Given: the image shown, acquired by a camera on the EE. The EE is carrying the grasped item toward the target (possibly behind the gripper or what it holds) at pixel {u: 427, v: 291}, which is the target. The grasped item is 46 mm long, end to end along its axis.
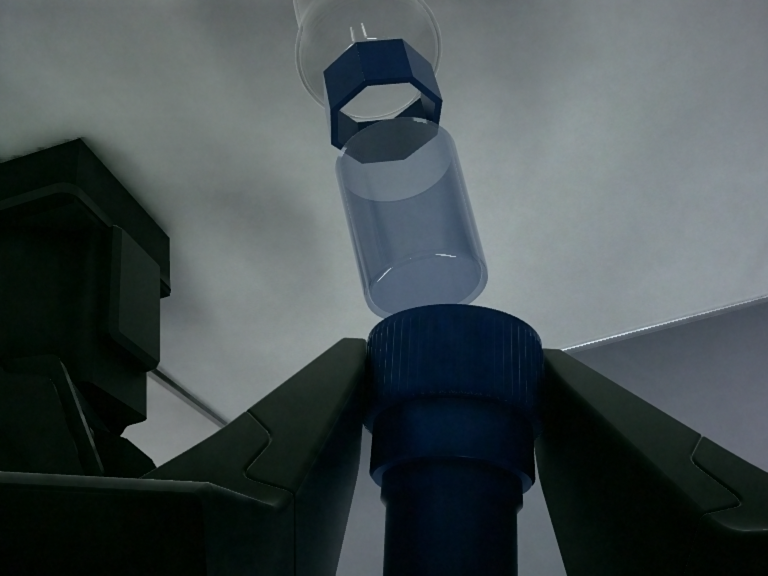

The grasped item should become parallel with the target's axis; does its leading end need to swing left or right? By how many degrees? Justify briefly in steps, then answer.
Leading end at x=453, y=346
30 mm back along its center line: x=450, y=540
If it were straight, that would be at x=502, y=537
The difference has a component of 51.2 px left
At about 7.26 px/mm, that's 51.2 / 7.26 = 7.1 mm
Its rear end leans asin(7.1 / 30) = 14° that way, so its leading end points right
So: left, 14°
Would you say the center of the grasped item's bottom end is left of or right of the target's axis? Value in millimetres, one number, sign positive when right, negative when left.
1.8
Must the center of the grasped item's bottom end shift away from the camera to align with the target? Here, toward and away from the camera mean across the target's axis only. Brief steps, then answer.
Leading end at x=453, y=346, target at x=427, y=291
Gap along the axis ≈ 8.1 mm
Pushed straight on, it lands at x=442, y=304
Its miss has a component of 15.9 px away from the camera
Scale that way ≈ 3.06 px/mm
Offset = 15.9 / 3.06 = 5.2 mm
So: no
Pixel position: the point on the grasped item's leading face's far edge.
x=461, y=383
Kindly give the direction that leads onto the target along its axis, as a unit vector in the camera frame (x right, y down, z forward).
[-0.17, -0.83, 0.53]
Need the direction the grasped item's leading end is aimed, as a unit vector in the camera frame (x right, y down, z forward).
[0.07, -0.84, 0.53]
